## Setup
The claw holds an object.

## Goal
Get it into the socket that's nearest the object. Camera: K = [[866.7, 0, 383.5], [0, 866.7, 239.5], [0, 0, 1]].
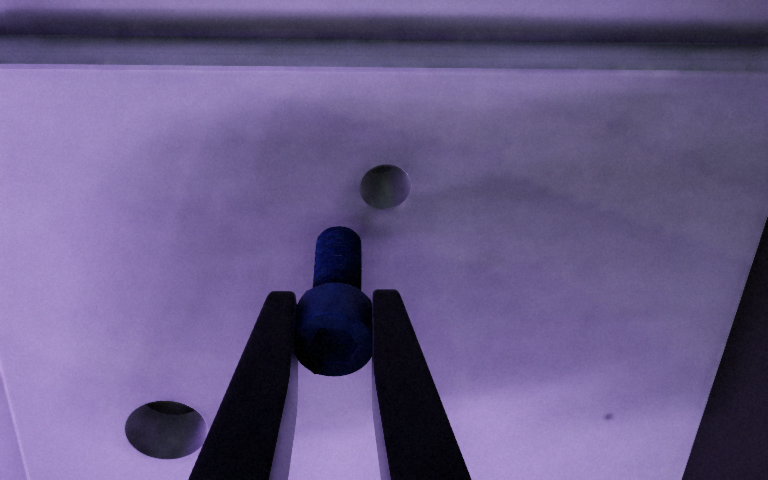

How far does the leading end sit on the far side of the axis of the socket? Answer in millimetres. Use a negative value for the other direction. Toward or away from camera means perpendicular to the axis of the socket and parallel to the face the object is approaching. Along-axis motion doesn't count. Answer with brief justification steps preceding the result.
Leading end at x=338, y=243, socket at x=385, y=187
Gap along the axis ≈ 5.7 mm
Pushed straight in, it lands at x=337, y=226
Its miss has a component of 32.4 px away from the camera
Scale that way ≈ 4.72 px/mm
Offset = 32.4 / 4.72 = 6.9 mm
Answer: 6.9

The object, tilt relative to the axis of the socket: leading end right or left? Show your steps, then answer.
Leading end at x=338, y=243
20 mm back along its center line: x=335, y=311
If it were straight, that would be at x=344, y=310
The difference has a component of 9.4 px left
At about 6.27 px/mm, that's 9.4 / 6.27 = 1.5 mm
Its back end leans asin(1.5 / 20) = 4° that way, so its leading end points right
Answer: right

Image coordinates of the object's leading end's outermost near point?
x=335, y=223

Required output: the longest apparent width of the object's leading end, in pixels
45

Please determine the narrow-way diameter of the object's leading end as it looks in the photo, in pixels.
38

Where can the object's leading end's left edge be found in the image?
x=315, y=245

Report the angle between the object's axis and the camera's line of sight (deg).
33

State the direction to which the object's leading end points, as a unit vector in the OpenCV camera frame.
[-0.01, -0.54, 0.84]

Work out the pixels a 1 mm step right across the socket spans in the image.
5.5

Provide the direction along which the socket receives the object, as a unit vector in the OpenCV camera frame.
[-0.09, -0.53, 0.84]
